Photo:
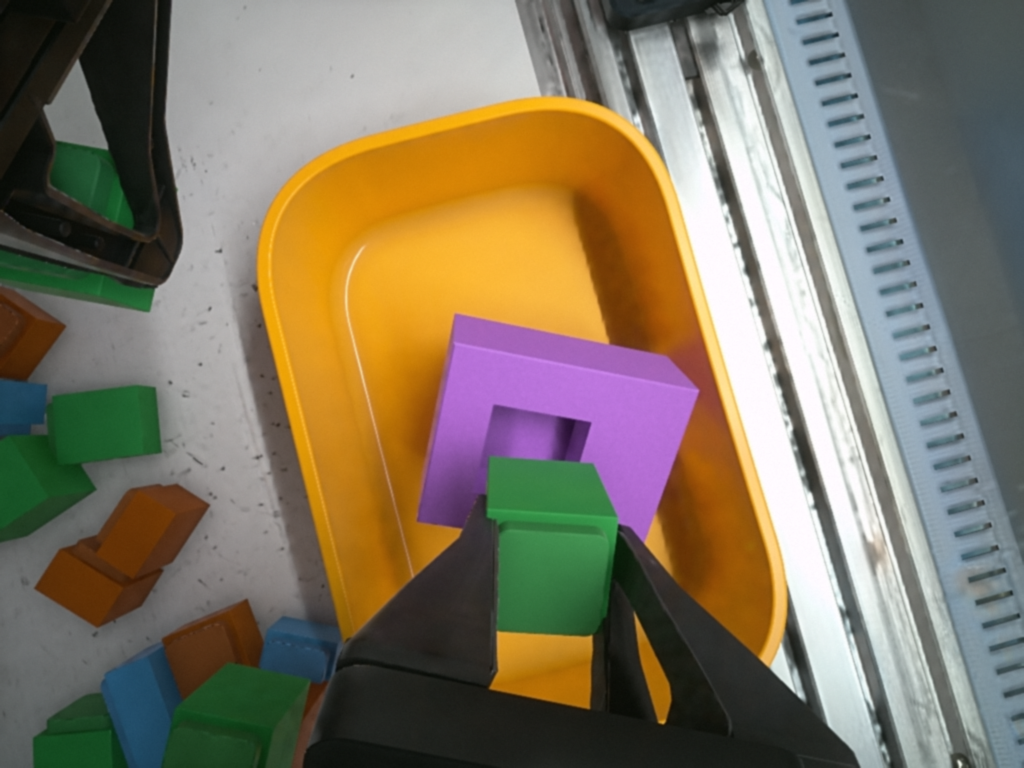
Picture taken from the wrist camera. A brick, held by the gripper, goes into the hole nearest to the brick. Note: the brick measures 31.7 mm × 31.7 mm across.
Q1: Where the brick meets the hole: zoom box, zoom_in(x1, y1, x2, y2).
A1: zoom_in(360, 290, 720, 650)
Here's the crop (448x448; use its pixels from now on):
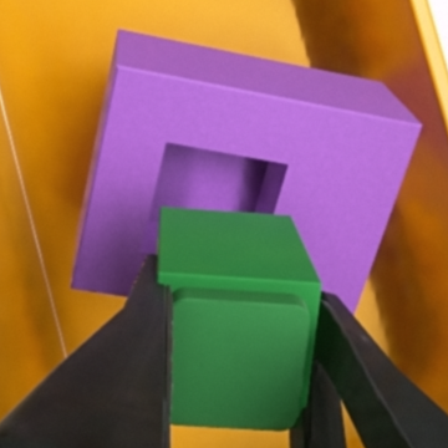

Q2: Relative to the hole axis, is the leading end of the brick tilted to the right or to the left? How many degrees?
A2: 1 degree right

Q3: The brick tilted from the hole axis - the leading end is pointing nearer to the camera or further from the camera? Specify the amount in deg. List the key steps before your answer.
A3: Leading end at (220, 272)
30 mm back along its center line: (229, 332)
If it were straight, that would be at (236, 352)
The difference has a component of 19.1 px nearer to the camera
At about 3.96 px/mm, that's 19.1 / 3.96 = 4.8 mm
Its back end leans asin(4.8 / 30) = 9° that way, so its leading end points further from the camera
=> 9 degrees further

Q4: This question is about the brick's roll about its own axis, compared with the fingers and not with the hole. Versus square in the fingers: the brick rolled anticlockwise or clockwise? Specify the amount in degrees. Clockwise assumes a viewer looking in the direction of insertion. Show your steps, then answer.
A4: Across its leading end, its midline runs from (155, 268) to (284, 276)
Square in the fingers, that would run from (156, 258) to (282, 286)
So it's rolled about 9° anticlockwise
=> 9 degrees anticlockwise

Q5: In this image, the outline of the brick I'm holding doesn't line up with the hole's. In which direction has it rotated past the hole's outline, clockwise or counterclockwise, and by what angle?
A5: Counterclockwise, 8°.

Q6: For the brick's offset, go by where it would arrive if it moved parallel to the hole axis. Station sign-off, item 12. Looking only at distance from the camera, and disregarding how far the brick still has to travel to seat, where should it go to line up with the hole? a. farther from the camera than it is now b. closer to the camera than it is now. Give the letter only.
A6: b

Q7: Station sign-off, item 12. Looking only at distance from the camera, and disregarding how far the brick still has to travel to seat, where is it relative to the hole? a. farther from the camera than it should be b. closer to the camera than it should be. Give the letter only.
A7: a
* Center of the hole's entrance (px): (213, 208)
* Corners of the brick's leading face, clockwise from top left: (159, 206), (291, 215), (277, 335), (150, 327)
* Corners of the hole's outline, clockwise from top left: (166, 142), (288, 164), (256, 270), (139, 251)
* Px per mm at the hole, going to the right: 3.6
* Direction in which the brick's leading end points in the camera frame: [-0.03, -0.22, 0.98]
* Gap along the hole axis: 26.8 mm
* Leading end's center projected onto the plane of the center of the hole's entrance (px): (209, 218)
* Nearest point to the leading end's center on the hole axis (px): (224, 261)
